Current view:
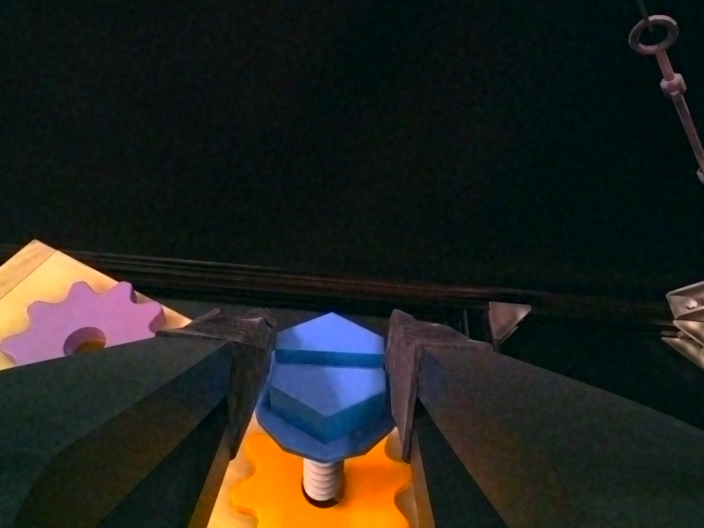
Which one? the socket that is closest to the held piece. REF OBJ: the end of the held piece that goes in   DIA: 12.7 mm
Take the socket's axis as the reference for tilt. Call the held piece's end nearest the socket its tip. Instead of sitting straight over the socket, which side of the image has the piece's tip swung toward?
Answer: Right
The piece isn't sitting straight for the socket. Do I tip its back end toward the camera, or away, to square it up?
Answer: Toward
